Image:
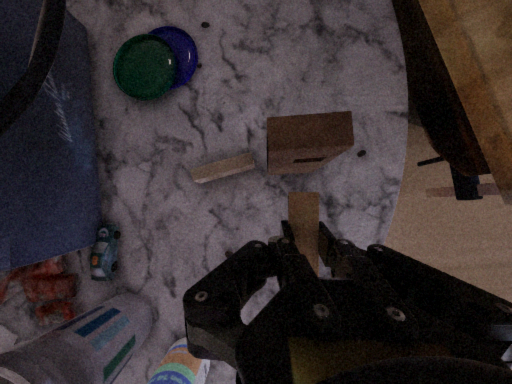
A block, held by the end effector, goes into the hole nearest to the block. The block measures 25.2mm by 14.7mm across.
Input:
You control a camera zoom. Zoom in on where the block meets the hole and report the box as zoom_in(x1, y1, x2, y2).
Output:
zoom_in(220, 130, 370, 280)
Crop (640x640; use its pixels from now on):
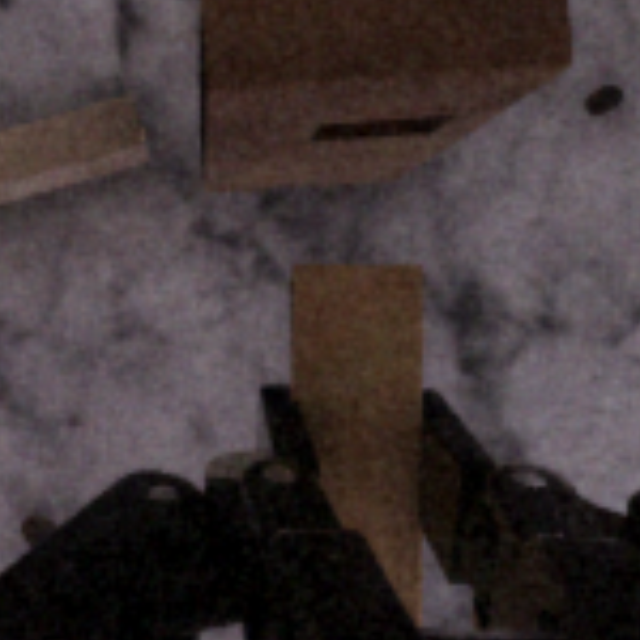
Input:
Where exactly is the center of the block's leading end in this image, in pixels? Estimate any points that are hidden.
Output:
(354, 266)
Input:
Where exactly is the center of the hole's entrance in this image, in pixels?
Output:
(378, 129)
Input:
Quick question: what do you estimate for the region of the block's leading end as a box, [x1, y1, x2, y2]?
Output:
[291, 264, 423, 268]
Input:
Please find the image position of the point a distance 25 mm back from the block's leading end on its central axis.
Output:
(353, 388)
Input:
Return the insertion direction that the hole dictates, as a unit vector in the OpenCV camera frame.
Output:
[-0.05, -1.00, 0.06]
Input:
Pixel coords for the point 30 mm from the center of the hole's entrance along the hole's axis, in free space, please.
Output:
(389, 274)
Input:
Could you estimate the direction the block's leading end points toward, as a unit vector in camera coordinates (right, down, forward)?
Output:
[0.02, -1.00, 0.04]
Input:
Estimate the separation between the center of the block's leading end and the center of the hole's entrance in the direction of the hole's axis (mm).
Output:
28
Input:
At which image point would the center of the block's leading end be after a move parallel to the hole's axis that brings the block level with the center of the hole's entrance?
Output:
(345, 133)
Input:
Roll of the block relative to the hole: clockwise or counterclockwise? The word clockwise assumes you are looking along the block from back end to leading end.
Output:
Counterclockwise
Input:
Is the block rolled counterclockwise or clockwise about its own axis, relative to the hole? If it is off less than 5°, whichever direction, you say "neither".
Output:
Counterclockwise
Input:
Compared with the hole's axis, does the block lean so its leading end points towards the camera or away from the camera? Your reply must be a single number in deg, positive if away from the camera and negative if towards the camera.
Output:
0.0
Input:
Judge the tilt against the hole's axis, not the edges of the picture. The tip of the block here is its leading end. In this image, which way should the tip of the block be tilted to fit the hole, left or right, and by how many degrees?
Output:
Left, 4.3 degrees
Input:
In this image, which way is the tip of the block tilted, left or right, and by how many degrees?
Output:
Right, 4.3 degrees
